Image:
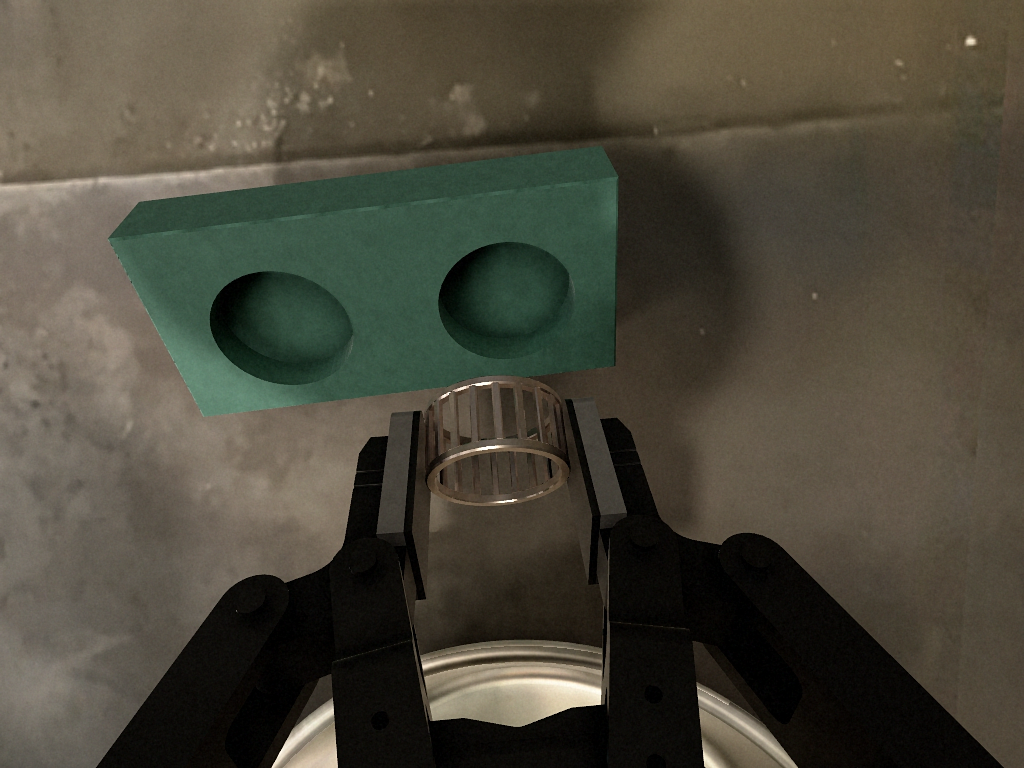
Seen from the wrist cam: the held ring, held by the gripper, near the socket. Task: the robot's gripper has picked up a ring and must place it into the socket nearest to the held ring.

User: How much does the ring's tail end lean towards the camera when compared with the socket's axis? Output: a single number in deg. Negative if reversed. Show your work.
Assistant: If it were straight, the ring would be seen about 42° from end-on
It's seen about 61° from end-on
Its tail end leans 61 - 42 = 19° away from the camera, so its leading end points towards the camera
Answer: -19
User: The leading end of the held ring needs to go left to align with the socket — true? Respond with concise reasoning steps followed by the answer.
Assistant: Leading end at (493, 411), socket at (507, 304)
Gap along the axis ≈ 36.0 mm
Pushed straight in, it lands at (485, 327)
Its miss has a component of 24.2 px left
Scale that way ≈ 3.53 px/mm
Offset = 24.2 / 3.53 = 6.9 mm
Answer: No
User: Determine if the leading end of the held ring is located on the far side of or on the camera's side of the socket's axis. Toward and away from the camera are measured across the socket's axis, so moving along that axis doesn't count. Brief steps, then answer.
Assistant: Leading end at (493, 411), socket at (507, 304)
Gap along the axis ≈ 36.0 mm
Pushed straight in, it lands at (485, 327)
Its miss has a component of 20.3 px away from the camera
Scale that way ≈ 2.96 px/mm
Offset = 20.3 / 2.96 = 6.9 mm
Answer: Far side
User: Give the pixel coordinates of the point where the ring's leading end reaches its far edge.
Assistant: (498, 441)
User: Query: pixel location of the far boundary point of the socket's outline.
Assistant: (512, 358)
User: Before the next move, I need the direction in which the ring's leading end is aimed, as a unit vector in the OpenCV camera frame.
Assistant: [-0.08, -0.85, 0.52]
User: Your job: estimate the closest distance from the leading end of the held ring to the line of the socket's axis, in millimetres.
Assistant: 9.7
